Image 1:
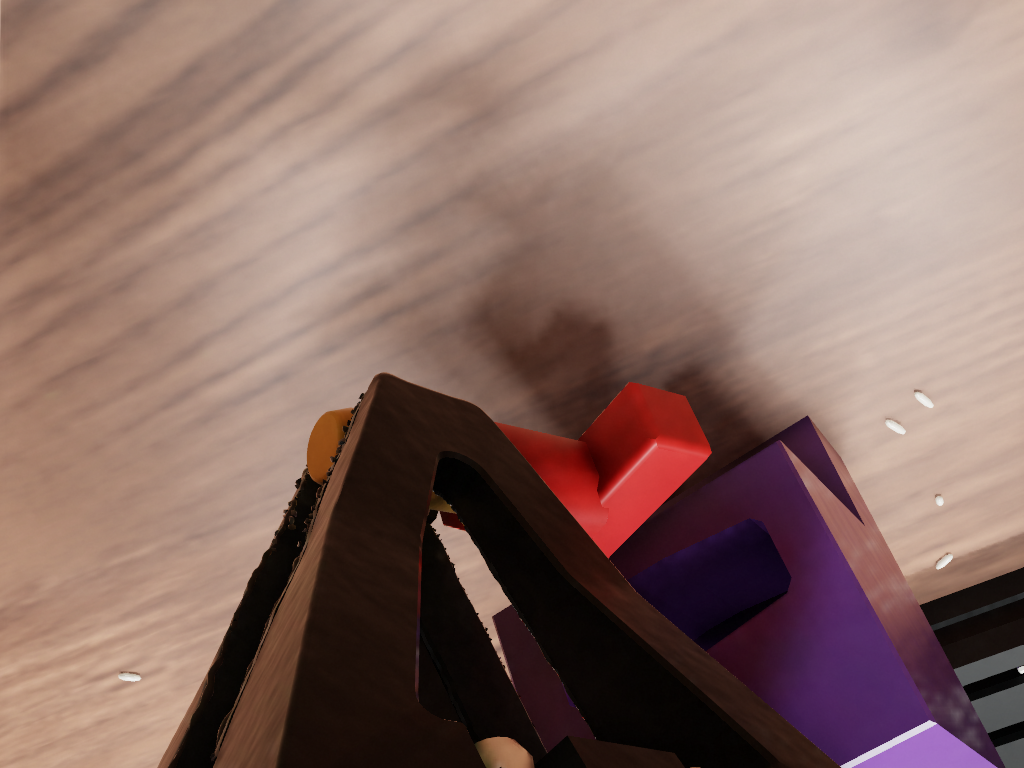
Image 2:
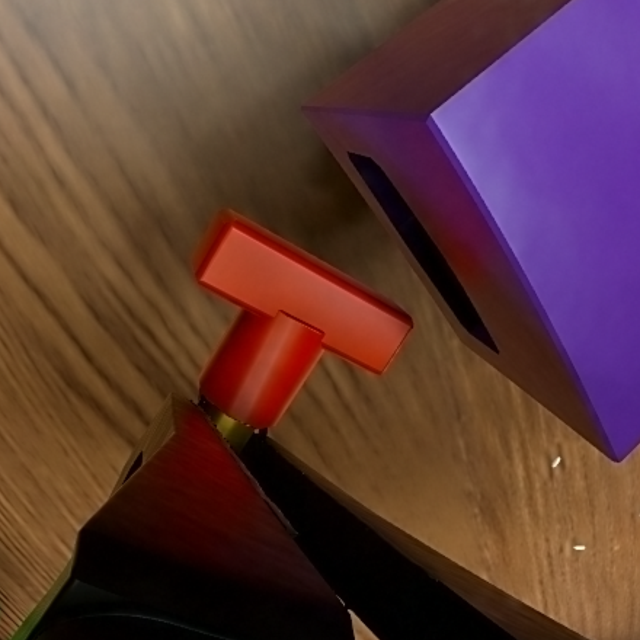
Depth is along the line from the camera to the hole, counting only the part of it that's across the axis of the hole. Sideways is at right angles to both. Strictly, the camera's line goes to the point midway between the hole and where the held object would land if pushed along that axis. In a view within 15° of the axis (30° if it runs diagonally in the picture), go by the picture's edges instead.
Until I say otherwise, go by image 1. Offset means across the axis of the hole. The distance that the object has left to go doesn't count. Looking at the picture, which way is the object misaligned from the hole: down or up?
Up

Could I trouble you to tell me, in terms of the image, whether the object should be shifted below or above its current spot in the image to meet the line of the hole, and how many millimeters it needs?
Below, 10.6 mm

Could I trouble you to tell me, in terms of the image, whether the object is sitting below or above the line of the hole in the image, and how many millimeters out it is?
Above, 10.6 mm

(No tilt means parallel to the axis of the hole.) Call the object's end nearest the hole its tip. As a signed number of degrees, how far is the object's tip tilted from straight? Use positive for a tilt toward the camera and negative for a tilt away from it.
+12°

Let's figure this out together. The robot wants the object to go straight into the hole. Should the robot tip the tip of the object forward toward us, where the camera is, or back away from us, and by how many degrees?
Back away from us, 12 degrees.

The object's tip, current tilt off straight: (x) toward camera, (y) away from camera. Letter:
x

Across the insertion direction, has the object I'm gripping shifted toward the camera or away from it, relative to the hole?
It has shifted away from the camera.

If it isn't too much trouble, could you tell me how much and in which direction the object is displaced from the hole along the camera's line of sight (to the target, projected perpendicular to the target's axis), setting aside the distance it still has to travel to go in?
8.1 mm away from the camera

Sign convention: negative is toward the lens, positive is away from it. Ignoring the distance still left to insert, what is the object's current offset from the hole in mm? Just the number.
8.1

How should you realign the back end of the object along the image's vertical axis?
Tilt it up

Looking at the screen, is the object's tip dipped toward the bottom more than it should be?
No
